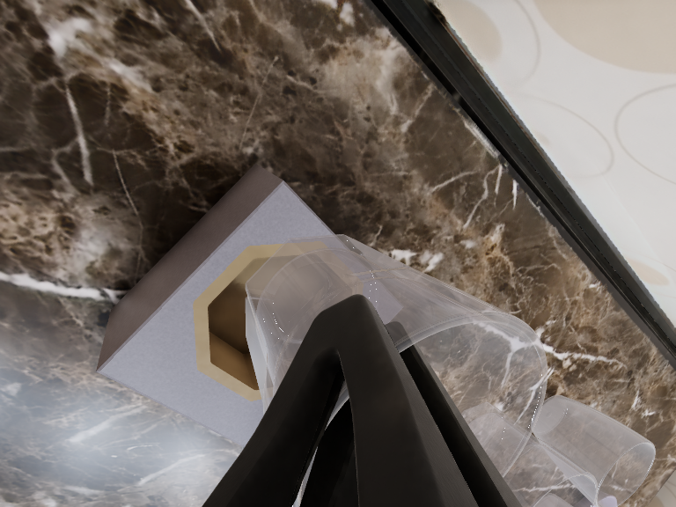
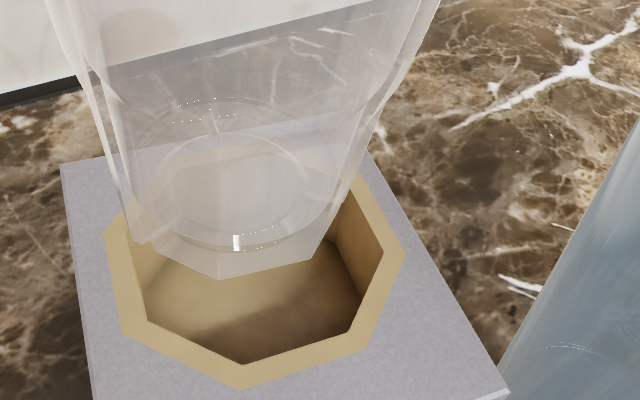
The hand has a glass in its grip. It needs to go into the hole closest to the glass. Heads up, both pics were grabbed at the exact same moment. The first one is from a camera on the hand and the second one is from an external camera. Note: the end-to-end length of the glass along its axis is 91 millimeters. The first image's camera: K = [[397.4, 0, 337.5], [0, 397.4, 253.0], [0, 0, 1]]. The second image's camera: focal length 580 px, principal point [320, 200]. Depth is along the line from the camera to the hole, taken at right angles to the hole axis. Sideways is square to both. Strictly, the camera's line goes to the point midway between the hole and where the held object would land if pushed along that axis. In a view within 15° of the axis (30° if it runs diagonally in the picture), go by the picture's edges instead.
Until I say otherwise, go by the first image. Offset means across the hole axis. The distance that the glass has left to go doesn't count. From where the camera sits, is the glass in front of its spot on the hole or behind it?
in front
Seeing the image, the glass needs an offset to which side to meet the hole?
The left
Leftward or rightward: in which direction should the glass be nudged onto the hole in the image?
Leftward
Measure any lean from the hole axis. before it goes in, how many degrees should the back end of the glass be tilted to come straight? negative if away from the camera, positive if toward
+3.3°
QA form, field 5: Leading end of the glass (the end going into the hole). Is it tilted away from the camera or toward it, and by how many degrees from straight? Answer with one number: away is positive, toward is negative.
-3.3°
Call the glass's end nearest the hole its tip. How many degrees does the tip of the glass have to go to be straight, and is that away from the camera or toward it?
3.3°, away from the camera
